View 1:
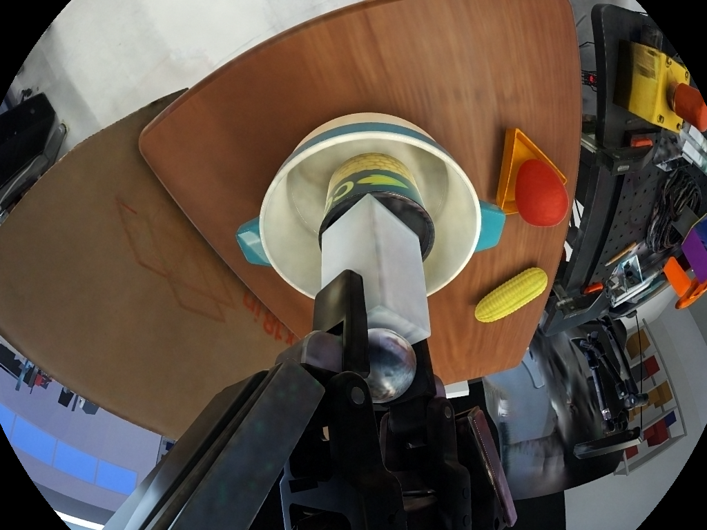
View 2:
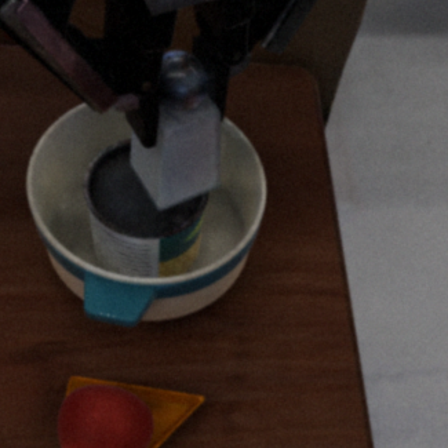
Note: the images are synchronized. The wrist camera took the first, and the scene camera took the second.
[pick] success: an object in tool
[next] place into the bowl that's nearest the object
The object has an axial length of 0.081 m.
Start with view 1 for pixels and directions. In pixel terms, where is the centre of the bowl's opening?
[371, 245]

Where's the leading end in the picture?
[370, 234]

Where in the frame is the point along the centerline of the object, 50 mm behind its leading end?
[376, 321]

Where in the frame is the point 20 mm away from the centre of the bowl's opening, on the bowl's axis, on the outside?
[373, 271]

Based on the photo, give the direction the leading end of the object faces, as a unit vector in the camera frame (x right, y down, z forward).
[0.01, -0.72, 0.69]

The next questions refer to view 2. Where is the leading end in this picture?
[175, 176]

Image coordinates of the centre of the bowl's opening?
[151, 178]

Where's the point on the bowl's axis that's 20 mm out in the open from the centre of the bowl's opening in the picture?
[150, 154]

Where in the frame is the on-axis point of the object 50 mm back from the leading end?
[177, 110]

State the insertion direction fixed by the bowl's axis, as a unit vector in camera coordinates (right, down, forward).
[-0.19, 0.45, 0.87]

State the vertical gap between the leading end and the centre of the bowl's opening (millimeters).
6.9 mm

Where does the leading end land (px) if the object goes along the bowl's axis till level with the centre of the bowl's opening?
[175, 184]

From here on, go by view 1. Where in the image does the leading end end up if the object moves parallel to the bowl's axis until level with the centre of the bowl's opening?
[370, 226]

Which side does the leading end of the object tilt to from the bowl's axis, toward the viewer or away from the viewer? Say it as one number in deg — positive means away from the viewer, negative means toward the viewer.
-1

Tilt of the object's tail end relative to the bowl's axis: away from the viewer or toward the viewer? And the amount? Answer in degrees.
Away, 1°

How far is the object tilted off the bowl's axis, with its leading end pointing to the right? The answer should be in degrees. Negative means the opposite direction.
0

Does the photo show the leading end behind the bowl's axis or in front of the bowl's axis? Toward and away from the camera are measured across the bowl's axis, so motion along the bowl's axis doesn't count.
In front
